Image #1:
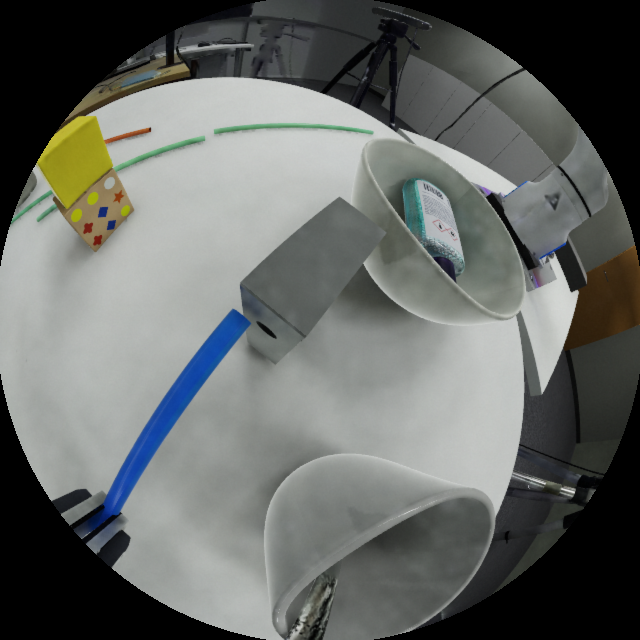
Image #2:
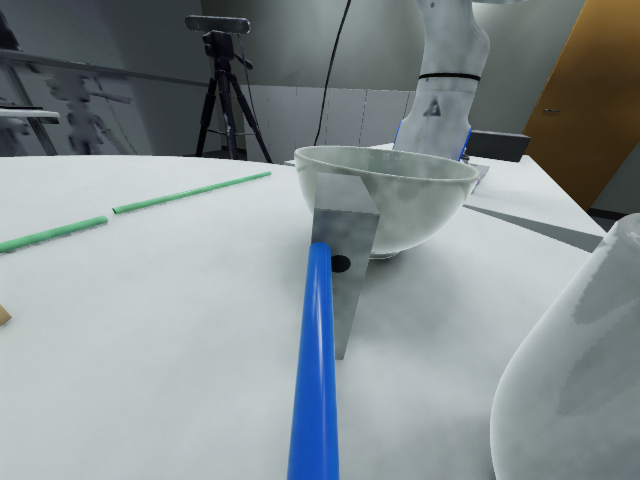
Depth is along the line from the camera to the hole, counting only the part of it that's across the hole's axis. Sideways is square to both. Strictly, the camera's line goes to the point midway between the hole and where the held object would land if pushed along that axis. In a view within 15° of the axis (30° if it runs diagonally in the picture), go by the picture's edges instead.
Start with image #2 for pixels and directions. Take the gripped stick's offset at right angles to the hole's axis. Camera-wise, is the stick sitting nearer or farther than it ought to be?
nearer

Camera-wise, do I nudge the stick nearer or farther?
farther

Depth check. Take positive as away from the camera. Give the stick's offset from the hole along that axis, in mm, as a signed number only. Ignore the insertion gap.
-9.1

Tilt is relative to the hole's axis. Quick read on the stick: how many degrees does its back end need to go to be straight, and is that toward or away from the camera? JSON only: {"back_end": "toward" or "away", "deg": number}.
{"back_end": "toward", "deg": 5}

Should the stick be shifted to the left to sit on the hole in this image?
No

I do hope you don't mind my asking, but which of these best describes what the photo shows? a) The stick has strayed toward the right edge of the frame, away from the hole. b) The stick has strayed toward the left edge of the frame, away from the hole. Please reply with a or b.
b
